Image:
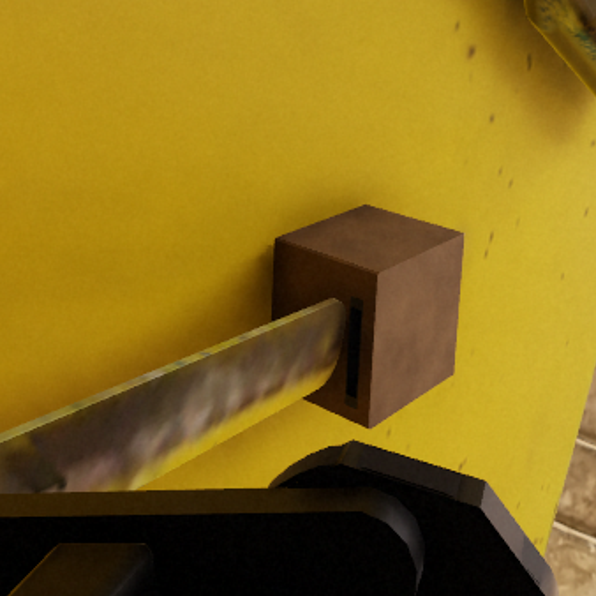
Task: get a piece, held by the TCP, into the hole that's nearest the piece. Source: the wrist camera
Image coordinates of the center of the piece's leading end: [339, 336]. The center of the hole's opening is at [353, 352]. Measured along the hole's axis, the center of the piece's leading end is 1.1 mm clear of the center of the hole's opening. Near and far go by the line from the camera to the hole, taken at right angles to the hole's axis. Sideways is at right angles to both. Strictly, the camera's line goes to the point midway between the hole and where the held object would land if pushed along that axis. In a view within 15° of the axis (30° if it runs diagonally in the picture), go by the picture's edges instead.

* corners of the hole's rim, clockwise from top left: [351, 306], [361, 310], [356, 398], [346, 394]
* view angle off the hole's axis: 43.0°
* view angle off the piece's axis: 31.8°
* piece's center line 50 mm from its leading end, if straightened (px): [141, 439]
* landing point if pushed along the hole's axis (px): [343, 334]

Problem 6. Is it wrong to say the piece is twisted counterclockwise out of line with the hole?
Yes

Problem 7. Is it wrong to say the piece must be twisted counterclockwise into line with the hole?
No

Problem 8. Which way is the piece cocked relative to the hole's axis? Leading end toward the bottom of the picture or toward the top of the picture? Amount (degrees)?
down, 1.1°

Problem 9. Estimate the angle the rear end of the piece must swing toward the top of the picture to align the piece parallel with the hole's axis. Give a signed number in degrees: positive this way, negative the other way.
-1.1

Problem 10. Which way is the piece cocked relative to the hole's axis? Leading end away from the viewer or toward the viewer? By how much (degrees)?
away, 11.5°
